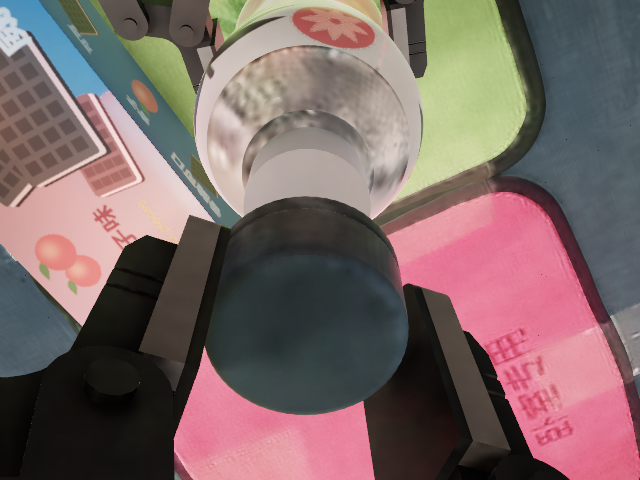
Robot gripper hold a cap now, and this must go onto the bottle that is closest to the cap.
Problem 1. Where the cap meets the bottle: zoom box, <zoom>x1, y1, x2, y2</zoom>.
<zoom>160, 100, 460, 400</zoom>
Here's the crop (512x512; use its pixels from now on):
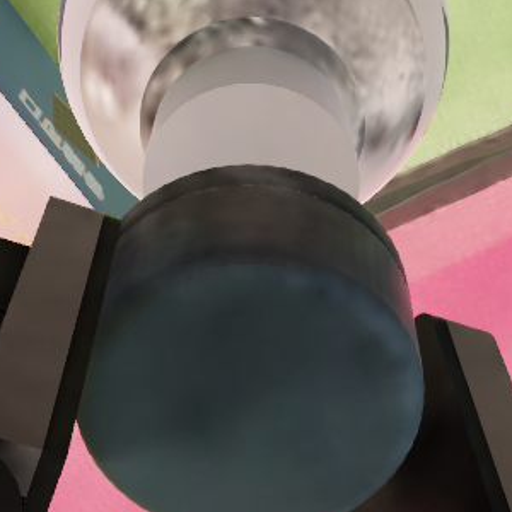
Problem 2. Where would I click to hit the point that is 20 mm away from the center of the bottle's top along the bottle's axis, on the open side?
(250, 261)
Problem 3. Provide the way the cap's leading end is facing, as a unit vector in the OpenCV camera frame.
[-0.02, -0.48, 0.87]
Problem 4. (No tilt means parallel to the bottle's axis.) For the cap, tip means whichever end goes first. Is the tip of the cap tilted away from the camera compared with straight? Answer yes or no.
no
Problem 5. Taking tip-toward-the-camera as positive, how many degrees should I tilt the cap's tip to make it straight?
-2.6 degrees
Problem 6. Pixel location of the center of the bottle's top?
(251, 187)
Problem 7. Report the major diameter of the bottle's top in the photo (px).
217
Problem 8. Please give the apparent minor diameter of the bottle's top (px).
199
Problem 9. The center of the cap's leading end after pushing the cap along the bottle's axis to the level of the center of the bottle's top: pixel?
(250, 186)
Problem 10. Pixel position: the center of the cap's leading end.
(248, 305)
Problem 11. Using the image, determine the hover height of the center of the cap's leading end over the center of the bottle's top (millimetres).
29.6
